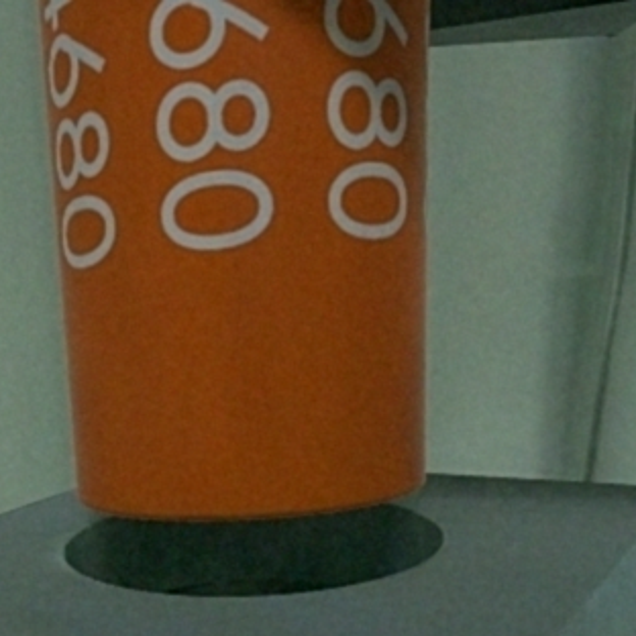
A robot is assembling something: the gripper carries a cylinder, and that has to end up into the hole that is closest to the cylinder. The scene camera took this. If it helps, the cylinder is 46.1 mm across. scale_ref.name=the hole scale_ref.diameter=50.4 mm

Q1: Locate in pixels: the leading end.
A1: (246, 490)
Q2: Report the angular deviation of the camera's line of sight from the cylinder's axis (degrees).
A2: 81°
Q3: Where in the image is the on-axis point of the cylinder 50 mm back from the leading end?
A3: (231, 89)
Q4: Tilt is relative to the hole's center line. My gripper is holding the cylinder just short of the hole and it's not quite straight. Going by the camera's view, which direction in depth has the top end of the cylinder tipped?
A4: Away from the camera
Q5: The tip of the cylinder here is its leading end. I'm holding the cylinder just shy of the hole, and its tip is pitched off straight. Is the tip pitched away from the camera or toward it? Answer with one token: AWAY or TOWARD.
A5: TOWARD
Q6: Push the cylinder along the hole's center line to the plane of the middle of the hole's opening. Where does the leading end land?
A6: (248, 535)
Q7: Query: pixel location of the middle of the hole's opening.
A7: (247, 536)
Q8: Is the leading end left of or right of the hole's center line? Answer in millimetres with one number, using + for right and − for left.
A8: 0
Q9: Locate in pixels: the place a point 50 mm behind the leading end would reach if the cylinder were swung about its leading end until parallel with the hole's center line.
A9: (231, 83)
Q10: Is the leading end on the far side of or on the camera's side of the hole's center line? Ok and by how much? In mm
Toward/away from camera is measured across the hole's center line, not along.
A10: 0 mm
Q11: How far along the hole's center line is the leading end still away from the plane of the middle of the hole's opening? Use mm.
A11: 6 mm
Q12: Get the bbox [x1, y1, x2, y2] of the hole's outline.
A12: [65, 493, 443, 596]
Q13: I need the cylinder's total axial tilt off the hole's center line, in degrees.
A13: 4°
